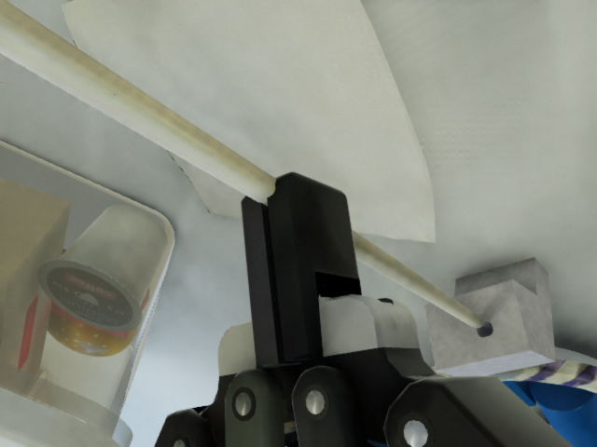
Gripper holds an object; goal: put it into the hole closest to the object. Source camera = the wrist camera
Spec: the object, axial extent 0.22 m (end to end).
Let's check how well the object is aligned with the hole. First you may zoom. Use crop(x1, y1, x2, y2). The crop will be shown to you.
crop(440, 270, 540, 370)
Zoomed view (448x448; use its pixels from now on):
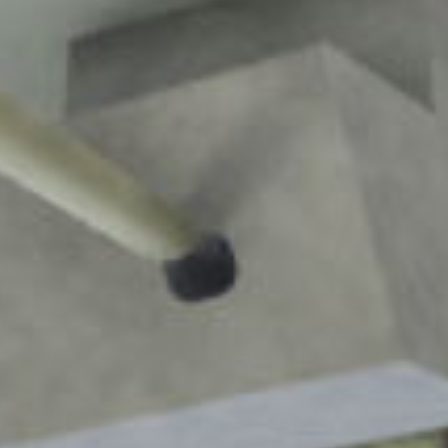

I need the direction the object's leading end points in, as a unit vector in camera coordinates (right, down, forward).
[0.62, 0.37, 0.70]

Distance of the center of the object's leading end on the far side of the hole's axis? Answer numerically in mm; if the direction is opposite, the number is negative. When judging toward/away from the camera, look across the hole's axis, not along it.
3

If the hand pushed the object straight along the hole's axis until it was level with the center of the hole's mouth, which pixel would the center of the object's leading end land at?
(176, 242)

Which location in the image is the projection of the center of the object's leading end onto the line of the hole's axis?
(198, 266)

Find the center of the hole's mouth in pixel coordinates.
(199, 267)

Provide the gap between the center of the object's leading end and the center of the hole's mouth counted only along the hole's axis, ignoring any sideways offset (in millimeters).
0 mm

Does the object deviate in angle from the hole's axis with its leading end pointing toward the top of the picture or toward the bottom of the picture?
Down

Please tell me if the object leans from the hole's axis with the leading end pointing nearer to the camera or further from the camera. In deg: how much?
Further, 1°

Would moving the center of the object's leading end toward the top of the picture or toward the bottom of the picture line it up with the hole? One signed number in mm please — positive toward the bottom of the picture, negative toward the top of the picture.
1

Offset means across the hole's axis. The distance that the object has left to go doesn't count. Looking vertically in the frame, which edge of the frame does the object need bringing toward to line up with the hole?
The bottom edge

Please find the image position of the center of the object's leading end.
(174, 241)

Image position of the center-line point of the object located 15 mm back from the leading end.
(99, 194)
